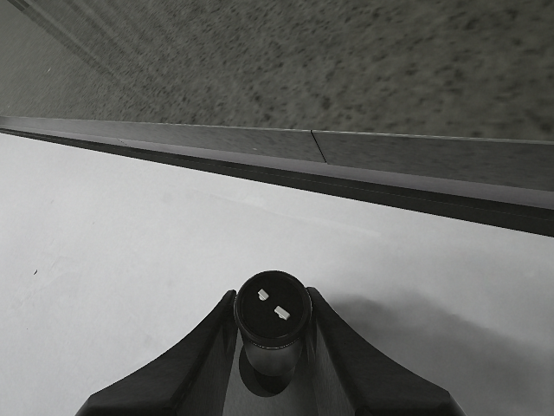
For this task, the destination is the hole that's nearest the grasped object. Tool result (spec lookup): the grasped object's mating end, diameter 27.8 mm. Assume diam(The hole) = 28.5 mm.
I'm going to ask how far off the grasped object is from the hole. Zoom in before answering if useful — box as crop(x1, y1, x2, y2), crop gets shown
crop(170, 226, 360, 416)
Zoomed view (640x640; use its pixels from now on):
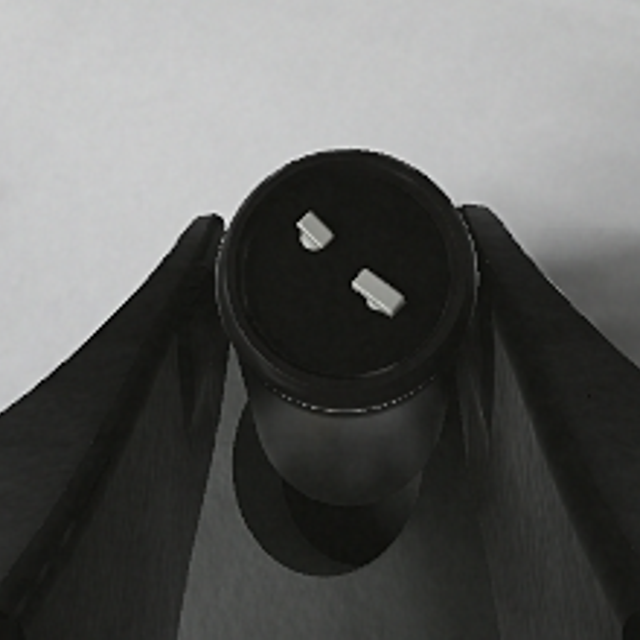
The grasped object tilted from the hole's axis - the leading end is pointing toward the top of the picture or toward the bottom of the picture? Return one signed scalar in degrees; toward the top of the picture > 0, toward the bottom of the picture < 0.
-11
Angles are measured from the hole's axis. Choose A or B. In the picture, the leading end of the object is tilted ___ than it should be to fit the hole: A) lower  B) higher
A
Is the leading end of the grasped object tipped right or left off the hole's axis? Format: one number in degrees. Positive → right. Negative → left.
-11
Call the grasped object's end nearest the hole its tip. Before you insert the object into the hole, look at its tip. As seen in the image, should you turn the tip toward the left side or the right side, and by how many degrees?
The right side, 11 degrees
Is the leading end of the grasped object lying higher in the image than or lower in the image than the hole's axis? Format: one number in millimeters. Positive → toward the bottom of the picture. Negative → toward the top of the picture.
-6.8
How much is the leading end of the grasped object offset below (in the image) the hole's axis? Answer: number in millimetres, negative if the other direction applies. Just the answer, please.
-6.8
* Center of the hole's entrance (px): (325, 452)
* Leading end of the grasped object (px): (349, 396)
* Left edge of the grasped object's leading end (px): (256, 392)
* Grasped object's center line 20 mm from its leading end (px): (348, 343)
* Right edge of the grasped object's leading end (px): (443, 400)
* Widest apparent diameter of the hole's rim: 233 px
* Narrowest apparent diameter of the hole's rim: 190 px
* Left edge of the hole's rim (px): (232, 454)
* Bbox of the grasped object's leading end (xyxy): [256, 300, 443, 508]
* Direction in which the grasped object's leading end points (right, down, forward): [0.00, 0.72, 0.69]
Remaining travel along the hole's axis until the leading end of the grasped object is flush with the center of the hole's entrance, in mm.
Hard to tell from nearly end-on: roughly 0 to 7 mm. A look from the side would settle it.
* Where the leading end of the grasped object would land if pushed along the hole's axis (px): (354, 398)
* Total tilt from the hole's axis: 16 degrees
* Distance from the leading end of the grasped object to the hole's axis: 8.0 mm
